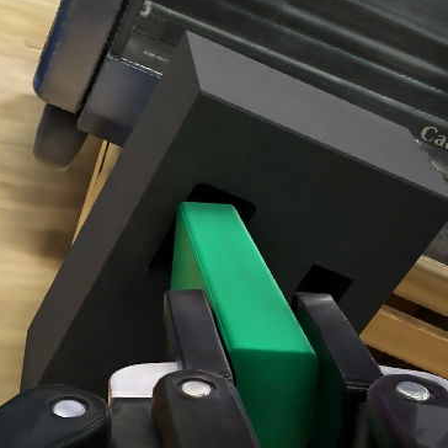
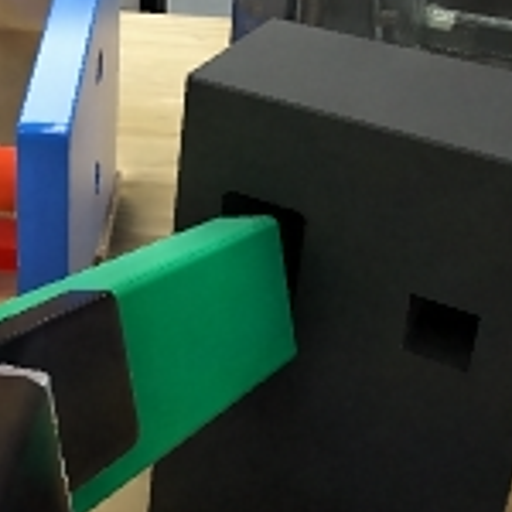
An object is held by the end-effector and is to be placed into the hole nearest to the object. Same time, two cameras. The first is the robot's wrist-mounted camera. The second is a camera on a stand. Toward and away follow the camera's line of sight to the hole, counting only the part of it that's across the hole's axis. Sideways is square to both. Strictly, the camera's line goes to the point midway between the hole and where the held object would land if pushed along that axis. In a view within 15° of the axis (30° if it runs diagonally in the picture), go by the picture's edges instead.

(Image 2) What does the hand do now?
Swing the object's rear end 10° to the right and 9° away from the viewer, pivoting on its leading end. Twist it 21° clockwise, as seen from its rear end. Move the object 2.0 mm to the left and 1.3 mm toward the viewer. Then push it straight in.

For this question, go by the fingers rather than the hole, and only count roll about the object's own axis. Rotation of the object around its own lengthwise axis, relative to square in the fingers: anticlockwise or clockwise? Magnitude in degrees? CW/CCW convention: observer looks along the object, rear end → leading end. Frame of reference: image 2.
clockwise, 2°
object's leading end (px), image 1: (202, 254)
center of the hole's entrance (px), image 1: (200, 239)
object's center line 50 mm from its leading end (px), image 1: (229, 331)
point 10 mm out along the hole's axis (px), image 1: (203, 260)
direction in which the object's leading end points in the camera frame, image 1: [0.05, -0.27, 0.96]
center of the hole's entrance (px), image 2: (256, 268)
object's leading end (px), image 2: (253, 286)
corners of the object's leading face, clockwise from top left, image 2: (211, 217), (278, 215), (298, 359), (230, 355)
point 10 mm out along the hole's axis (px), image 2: (236, 291)
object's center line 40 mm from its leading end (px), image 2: (148, 345)
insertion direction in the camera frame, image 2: [0.51, -0.28, 0.81]
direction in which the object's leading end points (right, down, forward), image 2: [0.56, -0.05, 0.83]
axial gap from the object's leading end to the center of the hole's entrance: 3.6 mm
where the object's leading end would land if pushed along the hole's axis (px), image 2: (260, 278)
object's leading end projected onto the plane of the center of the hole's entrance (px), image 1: (200, 247)
